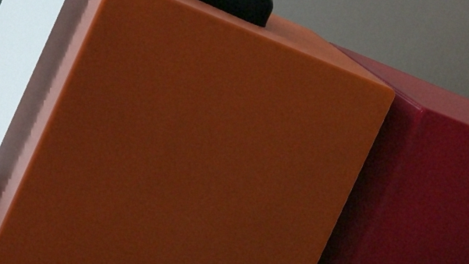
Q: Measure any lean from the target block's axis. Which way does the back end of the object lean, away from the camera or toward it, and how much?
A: Away from the camera, 3 degrees.

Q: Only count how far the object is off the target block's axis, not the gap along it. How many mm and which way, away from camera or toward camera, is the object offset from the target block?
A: 2.9 mm away from the camera.

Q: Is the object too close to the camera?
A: No.

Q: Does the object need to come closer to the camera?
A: Yes.

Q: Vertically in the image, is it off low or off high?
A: High
